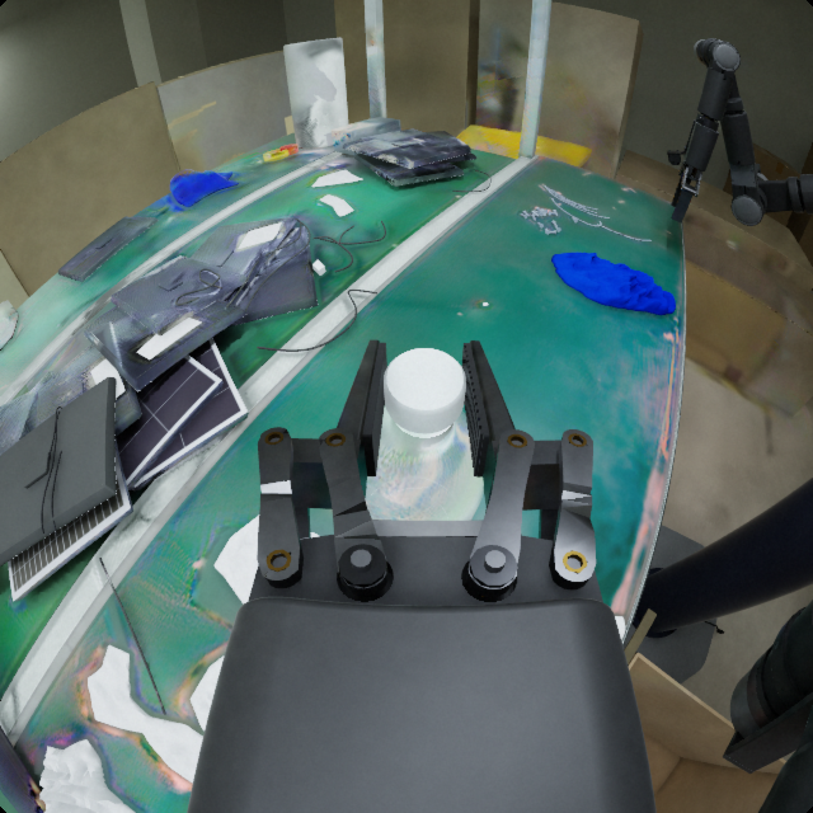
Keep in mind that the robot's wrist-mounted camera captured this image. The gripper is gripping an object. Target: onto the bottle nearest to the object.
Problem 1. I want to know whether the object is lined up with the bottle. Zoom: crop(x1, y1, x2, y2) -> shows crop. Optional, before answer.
crop(370, 350, 500, 480)
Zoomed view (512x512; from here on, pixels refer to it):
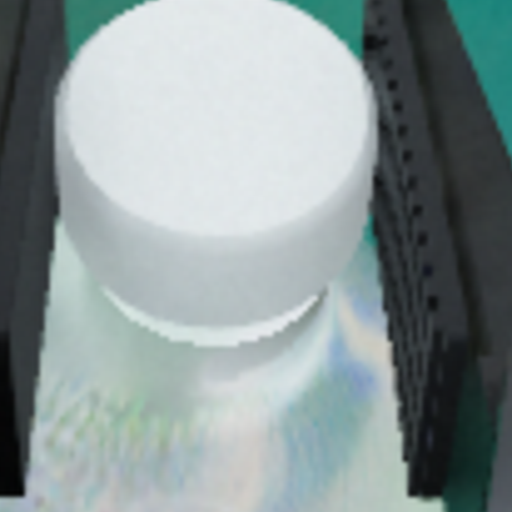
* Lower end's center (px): (213,193)
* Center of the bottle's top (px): (212,239)
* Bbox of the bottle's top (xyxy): [91, 143, 334, 345]
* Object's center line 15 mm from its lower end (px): (216,116)
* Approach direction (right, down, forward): [0.01, 0.59, 0.81]
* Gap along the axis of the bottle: 12 mm

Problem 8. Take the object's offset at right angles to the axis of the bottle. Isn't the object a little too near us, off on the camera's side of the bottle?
Yes

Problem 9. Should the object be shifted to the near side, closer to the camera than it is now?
No

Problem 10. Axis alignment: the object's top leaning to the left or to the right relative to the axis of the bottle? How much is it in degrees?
0°

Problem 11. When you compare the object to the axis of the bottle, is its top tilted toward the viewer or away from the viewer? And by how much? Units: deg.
Toward, 4°

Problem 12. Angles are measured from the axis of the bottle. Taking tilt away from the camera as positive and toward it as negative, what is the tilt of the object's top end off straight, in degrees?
-4°
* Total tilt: 4°
